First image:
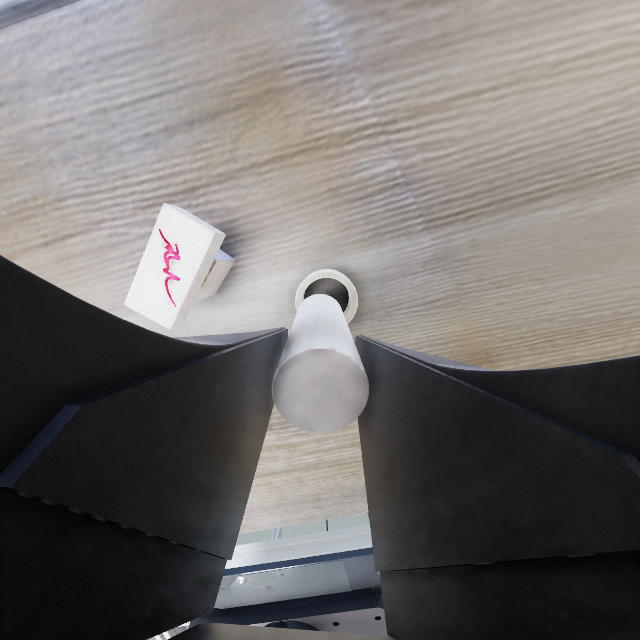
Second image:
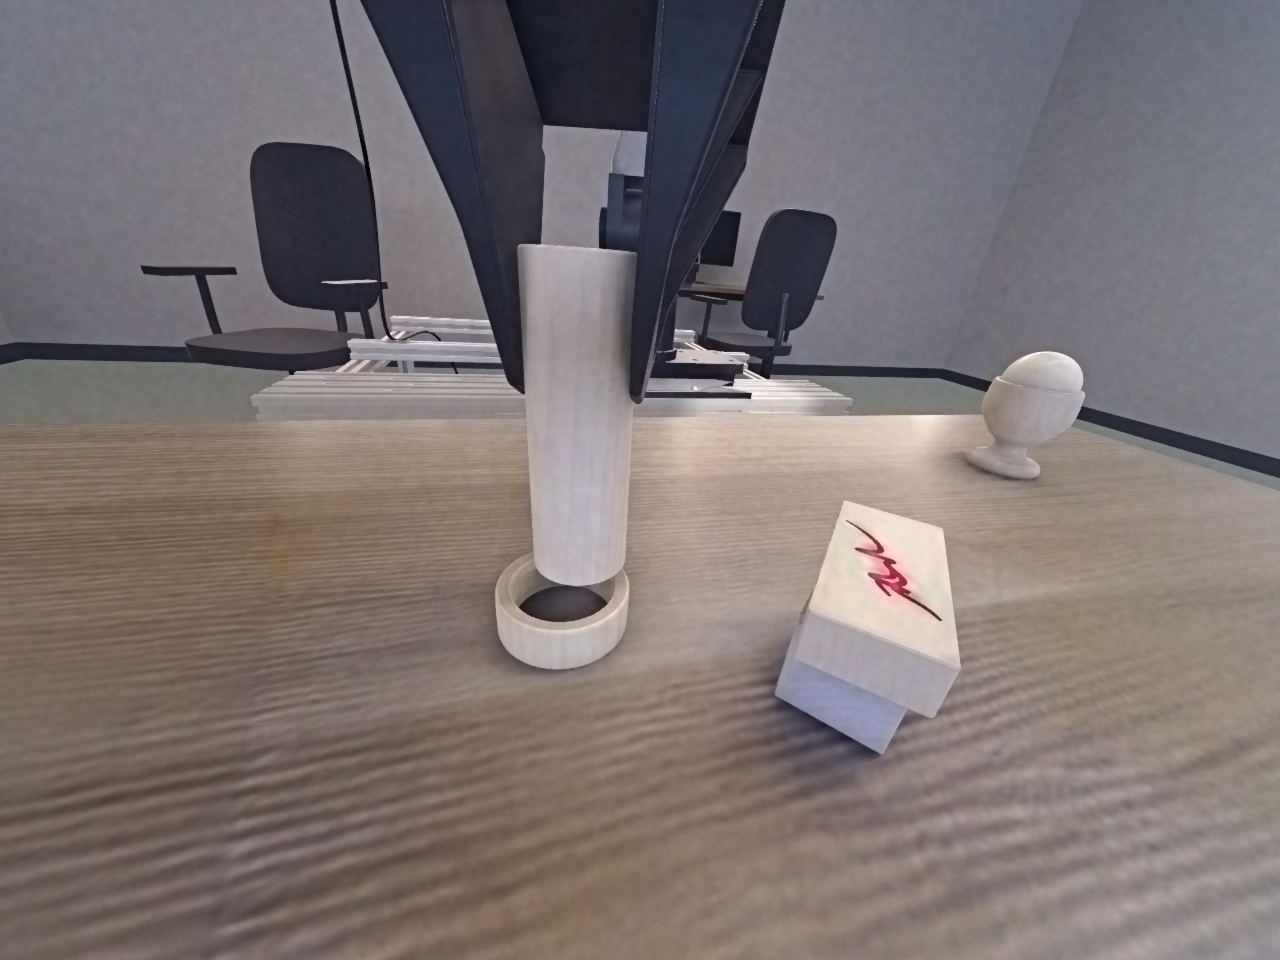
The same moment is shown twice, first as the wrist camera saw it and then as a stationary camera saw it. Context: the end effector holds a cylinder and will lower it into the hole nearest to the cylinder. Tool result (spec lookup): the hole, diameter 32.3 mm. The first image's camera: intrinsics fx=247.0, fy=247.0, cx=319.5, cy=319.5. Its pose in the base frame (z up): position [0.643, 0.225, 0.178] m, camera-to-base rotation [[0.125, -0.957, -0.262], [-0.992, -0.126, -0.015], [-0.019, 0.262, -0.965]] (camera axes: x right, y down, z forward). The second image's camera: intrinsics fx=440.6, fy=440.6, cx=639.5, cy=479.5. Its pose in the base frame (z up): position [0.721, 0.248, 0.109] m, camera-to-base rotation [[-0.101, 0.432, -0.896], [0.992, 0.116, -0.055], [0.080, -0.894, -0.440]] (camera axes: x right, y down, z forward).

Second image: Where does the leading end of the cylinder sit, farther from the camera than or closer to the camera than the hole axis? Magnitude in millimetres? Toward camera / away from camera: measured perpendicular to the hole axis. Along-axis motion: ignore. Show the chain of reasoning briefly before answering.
Leading end at x=580, y=556, hole at x=564, y=582
Gap along the axis ≈ 4.3 mm
Pushed straight in, it lands at x=580, y=567
Its miss has a component of 15.5 px farther from the camera
Scale that way ≈ 1.93 px/mm
Offset = 15.5 / 1.93 = 8.0 mm
Answer: 8.0 mm farther
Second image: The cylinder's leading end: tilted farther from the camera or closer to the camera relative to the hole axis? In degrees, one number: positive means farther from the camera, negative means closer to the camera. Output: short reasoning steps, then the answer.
Leading end at x=580, y=556
50 mm back along its center line: x=580, y=412
If it were straight, that would be at x=583, y=412
The difference has a component of 0.6 px farther from the camera
At about 1.09 px/mm, that's 0.6 / 1.09 = 0.6 mm
Its tail end leans asin(0.6 / 50) = 1° that way, so its leading end points closer to the camera
Answer: -1
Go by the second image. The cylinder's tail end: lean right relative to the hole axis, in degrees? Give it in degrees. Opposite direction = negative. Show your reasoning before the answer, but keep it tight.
Leading end at x=580, y=556
50 mm back along its center line: x=580, y=412
If it were straight, that would be at x=583, y=412
The difference has a component of 3.0 px left
At about 3.54 px/mm, that's 3.0 / 3.54 = 0.8 mm
Its tail end leans asin(0.8 / 50) = 1° that way, so its leading end points right
Answer: -1
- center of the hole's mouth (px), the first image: x=326, y=302
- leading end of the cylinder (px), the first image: x=319, y=316
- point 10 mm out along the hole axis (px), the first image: x=326, y=305
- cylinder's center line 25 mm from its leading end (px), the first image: x=319, y=327
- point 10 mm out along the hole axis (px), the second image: x=564, y=557
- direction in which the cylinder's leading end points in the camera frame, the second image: [-0.06, 0.90, 0.43]
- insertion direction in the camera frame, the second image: [-0.08, 0.89, 0.44]
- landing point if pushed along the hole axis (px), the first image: x=320, y=314
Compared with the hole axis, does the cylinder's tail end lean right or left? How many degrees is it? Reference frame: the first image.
1 degree right
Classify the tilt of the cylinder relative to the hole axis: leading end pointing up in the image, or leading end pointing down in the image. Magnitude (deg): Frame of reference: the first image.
1 degree up
